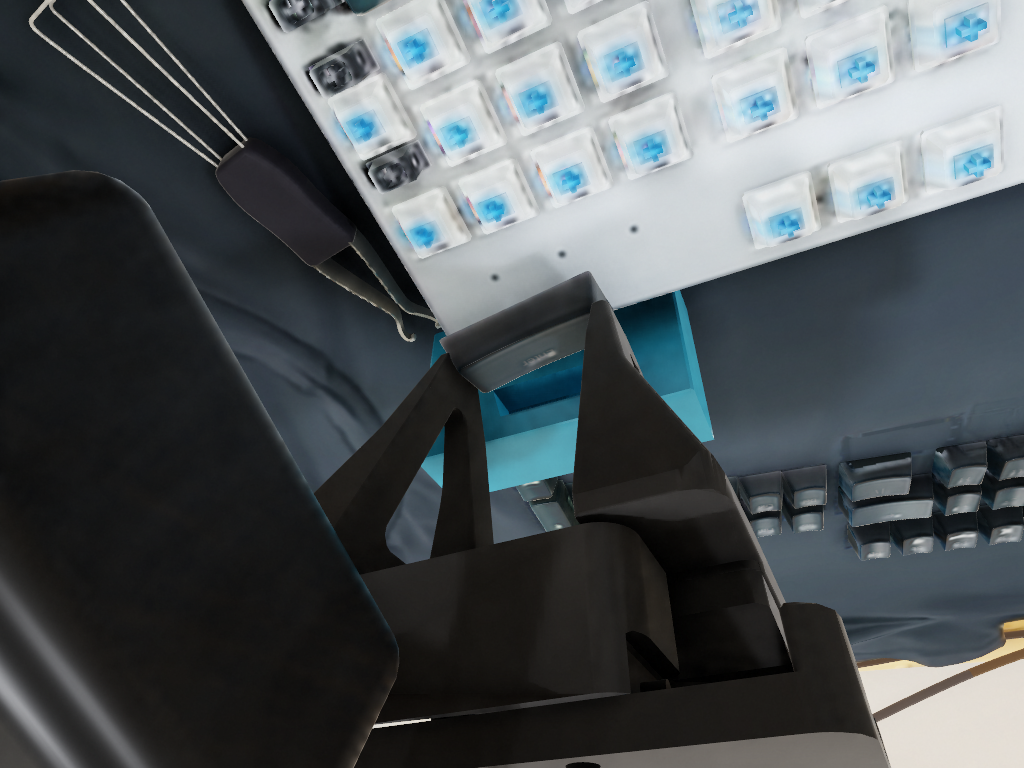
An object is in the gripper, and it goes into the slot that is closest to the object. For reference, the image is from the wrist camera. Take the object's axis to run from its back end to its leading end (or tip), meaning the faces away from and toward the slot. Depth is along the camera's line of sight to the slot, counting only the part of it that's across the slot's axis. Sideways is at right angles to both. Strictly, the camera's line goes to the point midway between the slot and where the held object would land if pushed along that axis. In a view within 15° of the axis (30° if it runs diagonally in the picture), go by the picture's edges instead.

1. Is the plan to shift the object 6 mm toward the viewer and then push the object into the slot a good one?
Not yet. That move goes the wrong way. Tilt the object's back end 5° to the right and 10° away from the viewer, pivoting on its leading end. Turn it 7° clockwise, as seen from its back end. Shift the object 6 mm away from the viewer. Then slide it straight in.
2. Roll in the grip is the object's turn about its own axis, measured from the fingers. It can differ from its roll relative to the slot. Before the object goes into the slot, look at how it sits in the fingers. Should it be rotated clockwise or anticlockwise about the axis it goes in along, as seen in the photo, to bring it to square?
It should be rotated clockwise.
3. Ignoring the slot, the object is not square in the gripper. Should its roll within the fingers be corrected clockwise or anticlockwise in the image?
Clockwise
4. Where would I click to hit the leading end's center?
(544, 356)
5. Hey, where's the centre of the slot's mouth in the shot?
(561, 385)
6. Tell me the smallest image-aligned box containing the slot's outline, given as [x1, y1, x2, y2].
[495, 350, 633, 415]
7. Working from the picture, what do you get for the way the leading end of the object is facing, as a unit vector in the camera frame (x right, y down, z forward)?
[0.44, 0.45, 0.78]
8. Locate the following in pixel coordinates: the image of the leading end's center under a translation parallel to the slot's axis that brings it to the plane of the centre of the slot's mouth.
(569, 397)
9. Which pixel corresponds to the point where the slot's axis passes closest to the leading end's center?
(535, 344)
